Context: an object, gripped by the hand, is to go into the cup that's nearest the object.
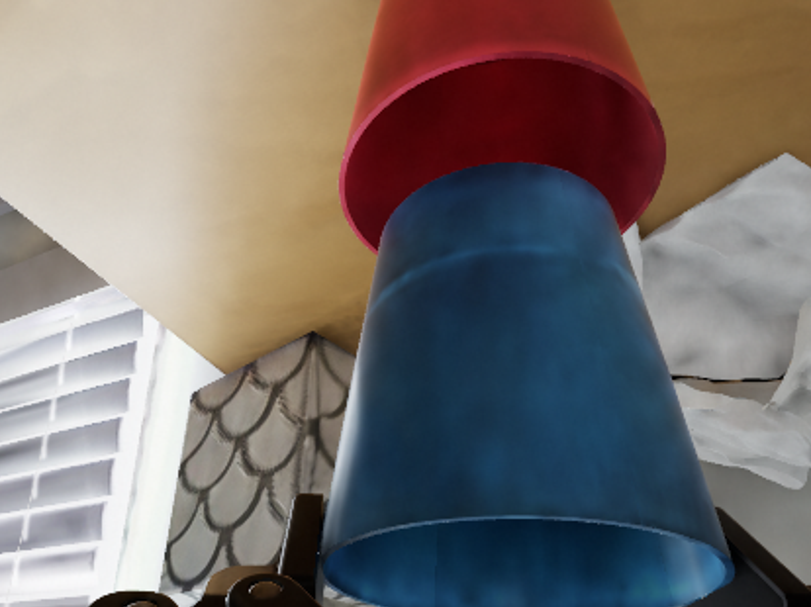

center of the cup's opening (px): [495, 190]
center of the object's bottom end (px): [494, 246]
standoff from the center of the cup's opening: 11.0 mm
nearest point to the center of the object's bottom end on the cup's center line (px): [497, 224]
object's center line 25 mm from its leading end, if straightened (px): [498, 331]
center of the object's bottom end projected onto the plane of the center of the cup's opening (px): [492, 212]

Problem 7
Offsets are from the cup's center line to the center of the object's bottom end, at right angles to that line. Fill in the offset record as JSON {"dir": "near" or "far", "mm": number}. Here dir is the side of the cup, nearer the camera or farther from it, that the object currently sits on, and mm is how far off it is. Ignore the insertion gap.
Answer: {"dir": "far", "mm": 7.9}
